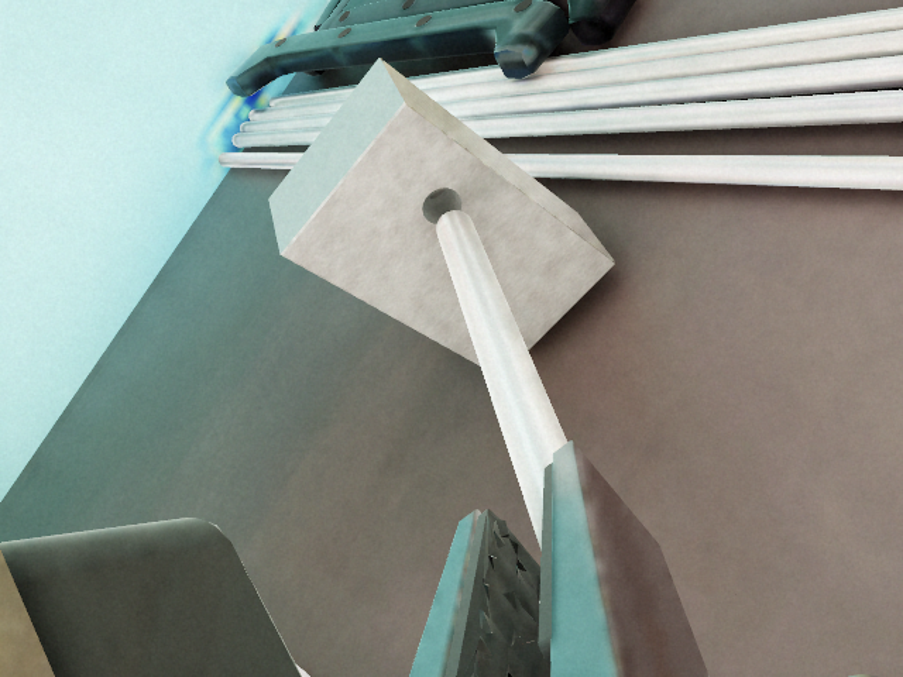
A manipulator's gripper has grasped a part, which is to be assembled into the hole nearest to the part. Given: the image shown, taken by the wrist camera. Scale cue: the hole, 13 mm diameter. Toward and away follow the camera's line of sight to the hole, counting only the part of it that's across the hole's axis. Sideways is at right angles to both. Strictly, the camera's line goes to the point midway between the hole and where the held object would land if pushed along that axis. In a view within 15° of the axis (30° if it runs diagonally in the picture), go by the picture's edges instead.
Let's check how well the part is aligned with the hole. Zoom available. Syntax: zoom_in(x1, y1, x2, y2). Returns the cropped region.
zoom_in(390, 170, 540, 320)
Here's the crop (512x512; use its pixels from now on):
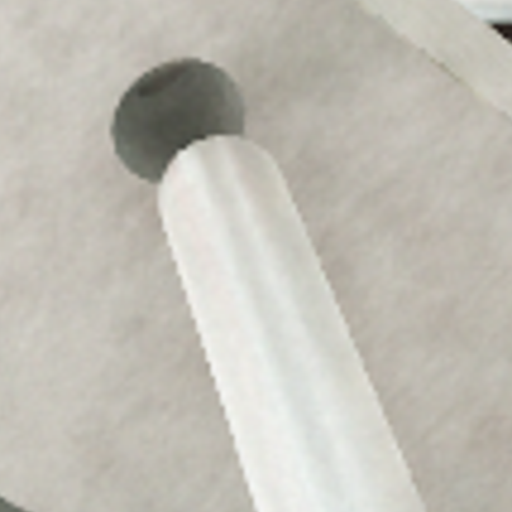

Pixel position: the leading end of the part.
(220, 194)

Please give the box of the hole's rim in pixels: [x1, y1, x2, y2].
[111, 59, 245, 183]

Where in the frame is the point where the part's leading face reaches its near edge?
(194, 142)

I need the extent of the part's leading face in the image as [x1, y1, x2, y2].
[159, 135, 281, 252]

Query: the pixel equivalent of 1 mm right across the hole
10.7

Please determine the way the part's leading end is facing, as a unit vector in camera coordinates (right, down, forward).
[-0.15, -0.51, 0.85]

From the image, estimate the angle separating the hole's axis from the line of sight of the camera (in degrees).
33°

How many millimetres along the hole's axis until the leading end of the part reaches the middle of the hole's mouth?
11.4 mm

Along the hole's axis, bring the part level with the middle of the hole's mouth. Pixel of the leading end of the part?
(188, 133)

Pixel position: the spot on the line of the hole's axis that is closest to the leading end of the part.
(211, 183)

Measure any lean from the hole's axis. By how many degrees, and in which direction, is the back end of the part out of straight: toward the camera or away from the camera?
10°, toward the camera

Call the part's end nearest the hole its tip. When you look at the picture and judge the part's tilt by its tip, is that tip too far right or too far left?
The tip is too far right.
